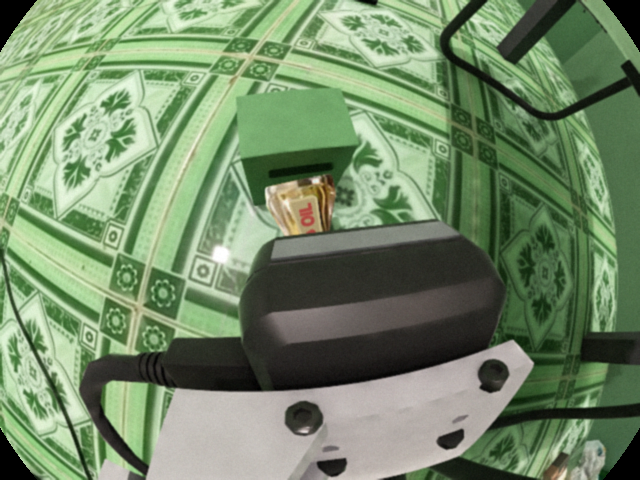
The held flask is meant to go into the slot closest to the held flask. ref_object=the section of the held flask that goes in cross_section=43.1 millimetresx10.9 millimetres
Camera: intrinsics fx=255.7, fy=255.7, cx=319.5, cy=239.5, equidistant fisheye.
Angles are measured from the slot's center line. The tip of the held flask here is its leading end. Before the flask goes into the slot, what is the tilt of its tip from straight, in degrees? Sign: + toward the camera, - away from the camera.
+4°

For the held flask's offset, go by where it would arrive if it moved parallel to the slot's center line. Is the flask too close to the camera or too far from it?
Too close

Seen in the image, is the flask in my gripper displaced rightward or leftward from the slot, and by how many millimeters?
Leftward, 4.0 mm

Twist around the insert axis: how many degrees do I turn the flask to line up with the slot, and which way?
10°, clockwise

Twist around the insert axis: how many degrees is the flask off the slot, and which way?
10°, counterclockwise
